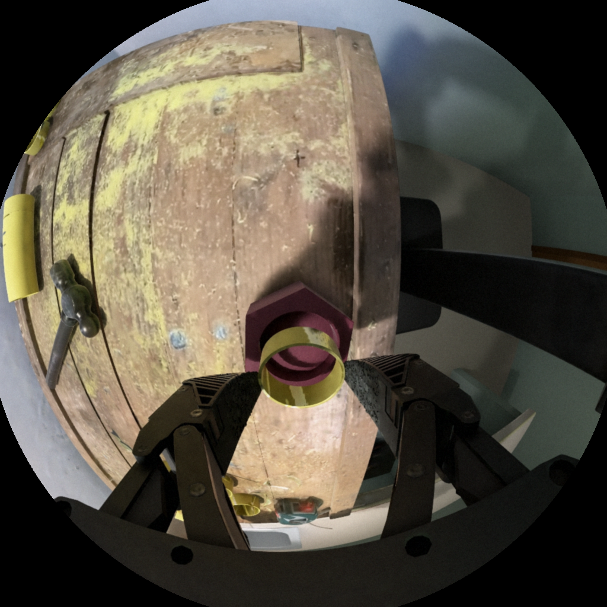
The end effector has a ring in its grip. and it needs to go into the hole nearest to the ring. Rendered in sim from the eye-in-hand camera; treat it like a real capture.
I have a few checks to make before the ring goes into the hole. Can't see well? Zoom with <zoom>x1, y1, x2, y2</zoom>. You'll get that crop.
<zoom>200, 240, 370, 410</zoom>
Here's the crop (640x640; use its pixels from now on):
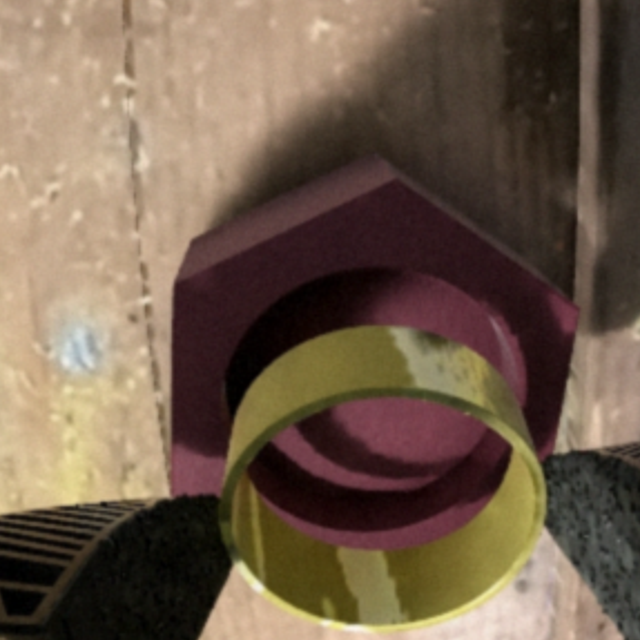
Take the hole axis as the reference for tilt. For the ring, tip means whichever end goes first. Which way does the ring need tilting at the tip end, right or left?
Left
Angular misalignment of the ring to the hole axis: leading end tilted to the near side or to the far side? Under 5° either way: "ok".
near side
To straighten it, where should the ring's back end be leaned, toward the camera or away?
It should be leaned toward the camera.
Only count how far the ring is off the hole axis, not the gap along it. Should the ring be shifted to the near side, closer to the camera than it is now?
Yes
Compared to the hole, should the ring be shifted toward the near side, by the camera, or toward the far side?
Toward the near side, 2 mm.
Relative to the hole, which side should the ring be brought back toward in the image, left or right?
Right
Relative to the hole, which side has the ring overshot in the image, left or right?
Left
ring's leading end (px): (379, 450)
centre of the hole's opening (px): (373, 409)
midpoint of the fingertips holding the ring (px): (381, 470)
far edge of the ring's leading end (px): (409, 552)
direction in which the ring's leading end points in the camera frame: [-0.06, -0.37, 0.93]
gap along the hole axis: 12 mm
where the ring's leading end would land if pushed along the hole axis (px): (371, 420)
